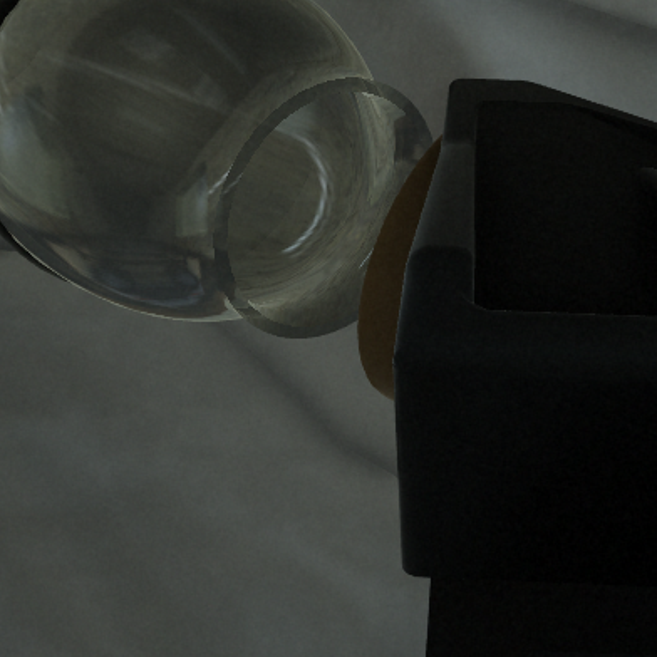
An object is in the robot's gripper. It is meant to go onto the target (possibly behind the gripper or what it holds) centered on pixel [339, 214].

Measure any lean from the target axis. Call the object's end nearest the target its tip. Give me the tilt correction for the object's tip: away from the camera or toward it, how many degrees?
Away from the camera, 12°
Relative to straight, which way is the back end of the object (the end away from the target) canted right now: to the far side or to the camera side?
Far side
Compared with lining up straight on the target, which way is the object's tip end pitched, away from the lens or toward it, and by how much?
Toward the lens, 12°
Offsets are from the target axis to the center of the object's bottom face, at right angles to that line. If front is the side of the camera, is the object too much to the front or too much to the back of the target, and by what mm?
Too much to the back, 19 mm.
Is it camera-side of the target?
No.
